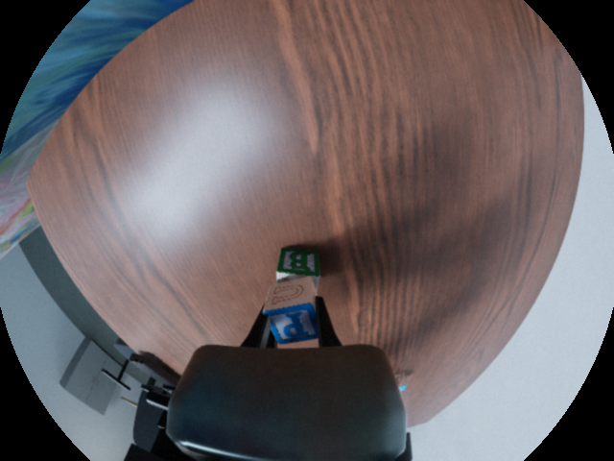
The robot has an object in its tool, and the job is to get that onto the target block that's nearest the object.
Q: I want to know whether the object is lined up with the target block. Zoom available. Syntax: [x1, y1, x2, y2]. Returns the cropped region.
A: [250, 250, 360, 360]
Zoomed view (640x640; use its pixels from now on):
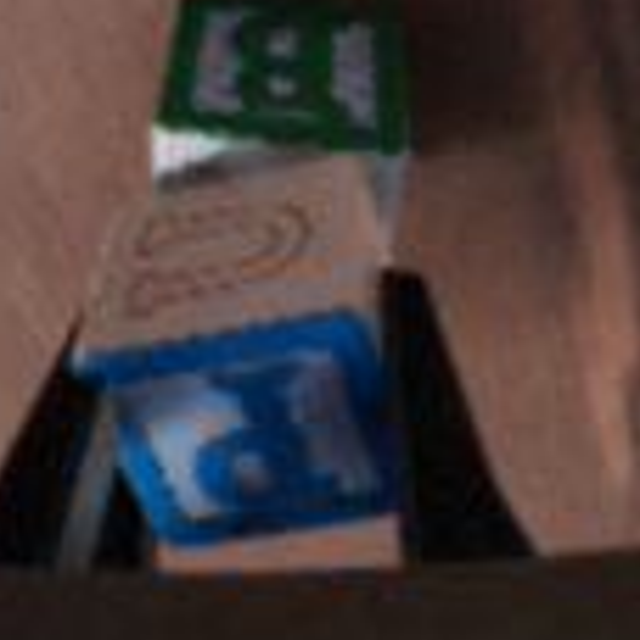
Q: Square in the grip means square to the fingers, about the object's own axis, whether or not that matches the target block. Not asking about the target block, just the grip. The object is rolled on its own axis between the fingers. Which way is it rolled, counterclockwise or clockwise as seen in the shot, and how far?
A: Counterclockwise, 10.9°
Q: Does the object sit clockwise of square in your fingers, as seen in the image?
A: No
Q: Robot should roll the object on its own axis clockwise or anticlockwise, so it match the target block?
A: clockwise
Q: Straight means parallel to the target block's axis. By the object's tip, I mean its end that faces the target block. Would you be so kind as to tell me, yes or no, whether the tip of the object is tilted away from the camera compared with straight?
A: Yes
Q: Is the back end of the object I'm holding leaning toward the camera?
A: Yes.
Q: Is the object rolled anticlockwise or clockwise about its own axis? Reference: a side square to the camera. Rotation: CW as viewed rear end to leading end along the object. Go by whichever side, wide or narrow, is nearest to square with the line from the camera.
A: anticlockwise
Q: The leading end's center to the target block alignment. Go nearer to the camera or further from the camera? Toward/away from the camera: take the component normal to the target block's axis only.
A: nearer
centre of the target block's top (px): (270, 228)
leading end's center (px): (268, 274)
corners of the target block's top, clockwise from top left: (152, 124), (409, 149), (375, 318), (148, 296)
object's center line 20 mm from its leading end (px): (259, 380)
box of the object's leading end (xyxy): [110, 147, 418, 384]
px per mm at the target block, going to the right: 8.1
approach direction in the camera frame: [0.02, -0.49, 0.87]
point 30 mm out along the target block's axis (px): (256, 419)
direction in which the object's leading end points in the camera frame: [0.01, -0.33, 0.94]
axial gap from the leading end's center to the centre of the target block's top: 5.1 mm
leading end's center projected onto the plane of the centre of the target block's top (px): (270, 245)
